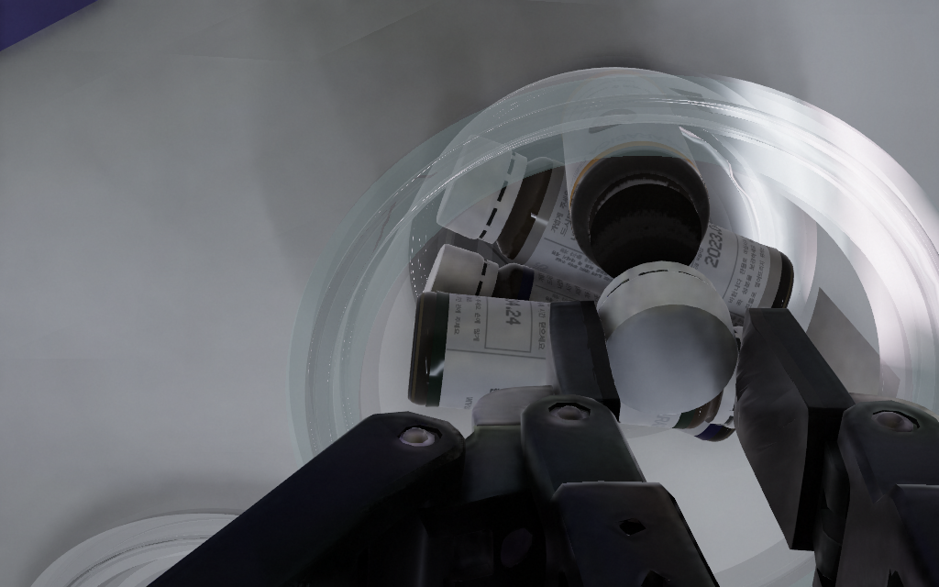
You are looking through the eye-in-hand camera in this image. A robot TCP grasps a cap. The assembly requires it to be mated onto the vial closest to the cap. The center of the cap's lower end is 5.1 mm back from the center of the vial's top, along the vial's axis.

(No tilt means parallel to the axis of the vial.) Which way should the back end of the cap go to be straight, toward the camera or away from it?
Toward the camera, by 7°.
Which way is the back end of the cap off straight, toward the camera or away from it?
Away from the camera, by 7°.
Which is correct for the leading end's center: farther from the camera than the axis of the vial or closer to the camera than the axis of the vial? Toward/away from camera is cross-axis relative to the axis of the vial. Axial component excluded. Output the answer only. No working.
Farther
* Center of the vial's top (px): (645, 236)
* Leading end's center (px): (657, 314)
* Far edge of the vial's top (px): (657, 285)
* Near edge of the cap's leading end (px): (644, 262)
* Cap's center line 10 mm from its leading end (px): (665, 349)
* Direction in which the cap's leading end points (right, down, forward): [0.02, -0.52, 0.85]
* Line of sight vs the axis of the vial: 23 degrees
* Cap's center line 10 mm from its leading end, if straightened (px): (664, 343)
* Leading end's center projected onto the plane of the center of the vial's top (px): (654, 301)
